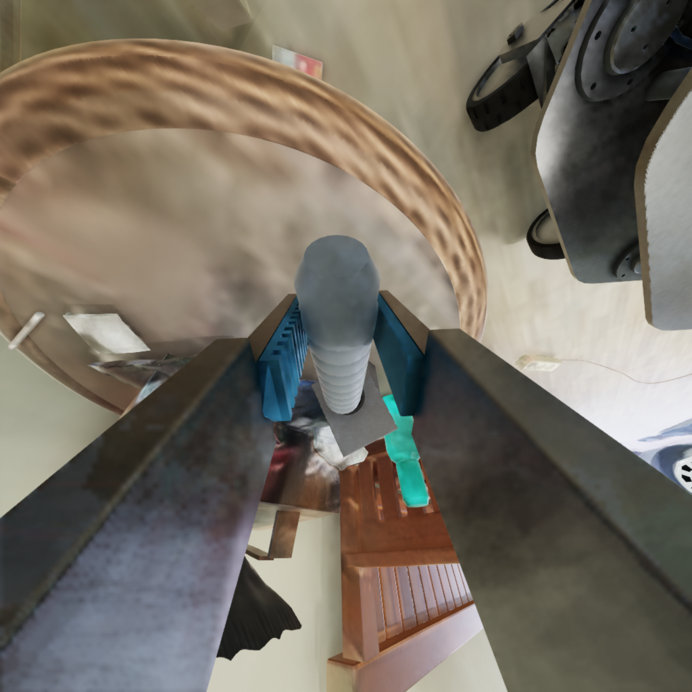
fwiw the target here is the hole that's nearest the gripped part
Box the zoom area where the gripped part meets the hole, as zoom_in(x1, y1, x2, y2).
zoom_in(250, 290, 450, 490)
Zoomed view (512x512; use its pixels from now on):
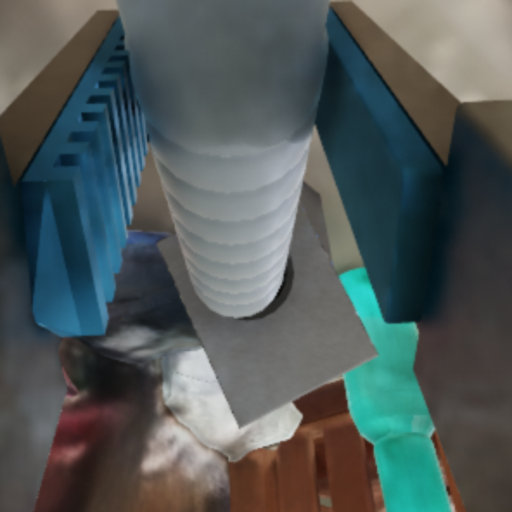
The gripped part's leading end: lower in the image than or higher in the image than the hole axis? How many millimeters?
lower, 0.1 mm
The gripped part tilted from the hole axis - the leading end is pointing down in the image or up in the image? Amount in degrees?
down, 17 deg
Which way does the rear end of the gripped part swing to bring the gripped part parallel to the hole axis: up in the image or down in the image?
down
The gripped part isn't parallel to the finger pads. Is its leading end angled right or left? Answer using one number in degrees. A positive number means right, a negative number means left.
0
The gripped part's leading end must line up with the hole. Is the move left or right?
right
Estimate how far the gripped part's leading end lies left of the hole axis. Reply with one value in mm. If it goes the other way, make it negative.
2.8
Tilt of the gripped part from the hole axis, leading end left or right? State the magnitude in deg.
left, 1 deg
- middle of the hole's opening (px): (247, 272)
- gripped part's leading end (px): (237, 272)
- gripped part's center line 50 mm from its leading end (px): (233, 200)
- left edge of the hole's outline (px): (200, 272)
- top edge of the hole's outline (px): (247, 225)
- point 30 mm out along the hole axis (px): (245, 273)
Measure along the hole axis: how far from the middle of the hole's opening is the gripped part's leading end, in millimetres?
Can't tell exactly from nearly end-on: about 0 to 16 mm. A side view would help.
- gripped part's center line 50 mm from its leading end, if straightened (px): (229, 275)
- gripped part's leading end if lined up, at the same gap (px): (247, 272)
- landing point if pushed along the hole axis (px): (238, 272)
